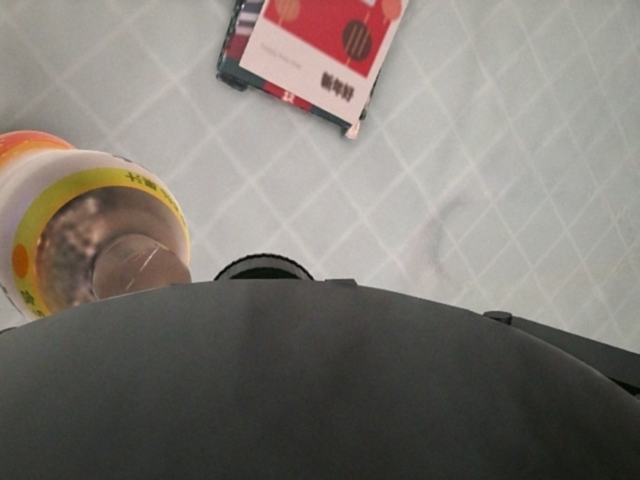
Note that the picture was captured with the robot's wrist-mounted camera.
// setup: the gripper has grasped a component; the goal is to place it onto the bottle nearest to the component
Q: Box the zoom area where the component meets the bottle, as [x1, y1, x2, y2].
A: [50, 110, 390, 450]
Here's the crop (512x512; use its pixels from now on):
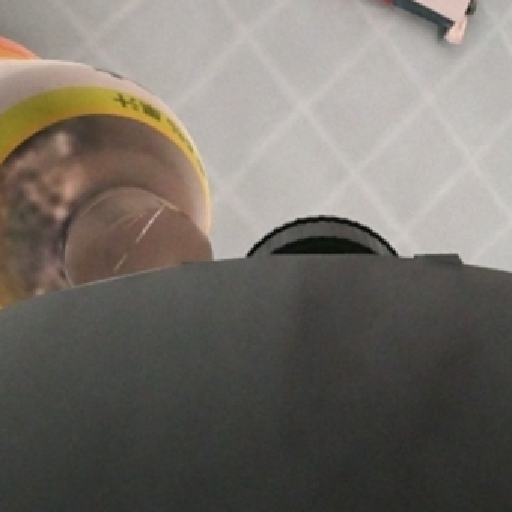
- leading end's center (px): (322,304)
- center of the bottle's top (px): (152,270)
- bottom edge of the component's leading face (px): (324,393)
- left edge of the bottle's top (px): (86,281)
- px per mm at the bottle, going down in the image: 5.0
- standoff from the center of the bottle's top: 41.4 mm
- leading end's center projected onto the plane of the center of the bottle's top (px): (227,244)

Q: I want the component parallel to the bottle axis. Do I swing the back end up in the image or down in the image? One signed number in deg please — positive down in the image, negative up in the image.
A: 6

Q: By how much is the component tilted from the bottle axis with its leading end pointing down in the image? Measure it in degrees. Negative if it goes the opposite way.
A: 6

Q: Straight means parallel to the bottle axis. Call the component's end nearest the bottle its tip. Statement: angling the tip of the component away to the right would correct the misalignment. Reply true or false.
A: false

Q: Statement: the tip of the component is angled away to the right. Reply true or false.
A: true

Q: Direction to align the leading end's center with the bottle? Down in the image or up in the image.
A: down
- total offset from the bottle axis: 15.7 mm
